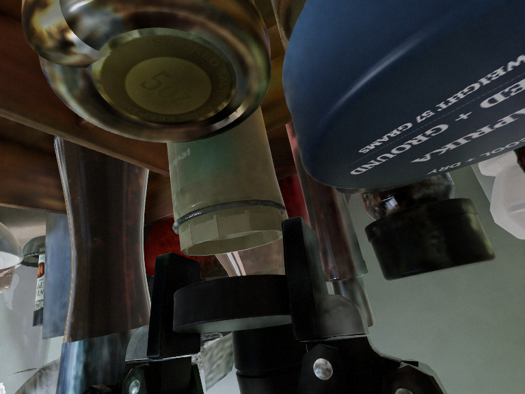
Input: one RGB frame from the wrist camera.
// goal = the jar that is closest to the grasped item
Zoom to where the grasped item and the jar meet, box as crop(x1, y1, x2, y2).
crop(100, 144, 350, 394)
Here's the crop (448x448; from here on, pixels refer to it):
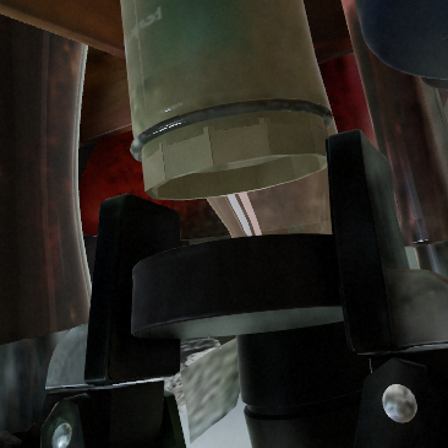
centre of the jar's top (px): (241, 179)
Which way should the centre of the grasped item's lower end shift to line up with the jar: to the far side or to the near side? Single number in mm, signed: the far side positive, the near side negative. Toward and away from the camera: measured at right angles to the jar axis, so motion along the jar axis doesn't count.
6
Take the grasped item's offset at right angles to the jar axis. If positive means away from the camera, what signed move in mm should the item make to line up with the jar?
+6 mm
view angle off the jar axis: 80 degrees
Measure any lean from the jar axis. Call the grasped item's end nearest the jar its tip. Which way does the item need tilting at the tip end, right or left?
Left
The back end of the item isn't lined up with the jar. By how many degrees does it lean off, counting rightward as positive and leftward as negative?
-6°
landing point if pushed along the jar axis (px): (240, 174)
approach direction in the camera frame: [-0.19, -0.93, 0.31]
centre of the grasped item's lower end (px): (255, 262)
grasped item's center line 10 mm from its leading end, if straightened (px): (263, 313)
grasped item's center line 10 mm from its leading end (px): (258, 313)
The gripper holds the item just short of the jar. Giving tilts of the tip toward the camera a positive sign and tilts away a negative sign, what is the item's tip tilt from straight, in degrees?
-9°
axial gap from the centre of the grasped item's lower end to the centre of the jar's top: 19 mm
